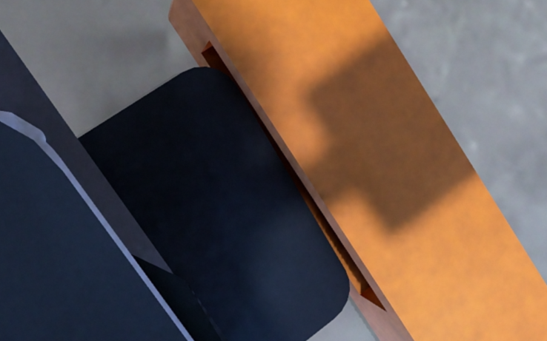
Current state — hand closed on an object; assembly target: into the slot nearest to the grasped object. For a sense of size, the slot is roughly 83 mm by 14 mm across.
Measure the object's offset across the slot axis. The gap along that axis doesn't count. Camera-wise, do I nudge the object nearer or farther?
nearer

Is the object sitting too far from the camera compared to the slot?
Yes
